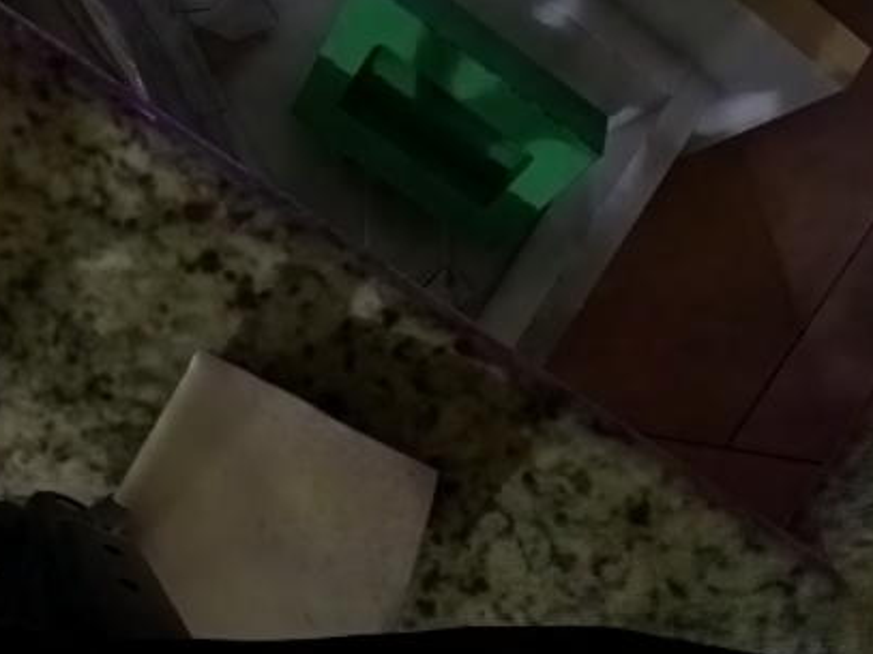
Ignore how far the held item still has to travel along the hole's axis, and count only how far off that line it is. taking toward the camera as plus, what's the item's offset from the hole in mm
-4.1 mm
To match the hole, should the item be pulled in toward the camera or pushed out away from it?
Pulled in
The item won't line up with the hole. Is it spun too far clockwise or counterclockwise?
It's spun 8° too far counterclockwise.
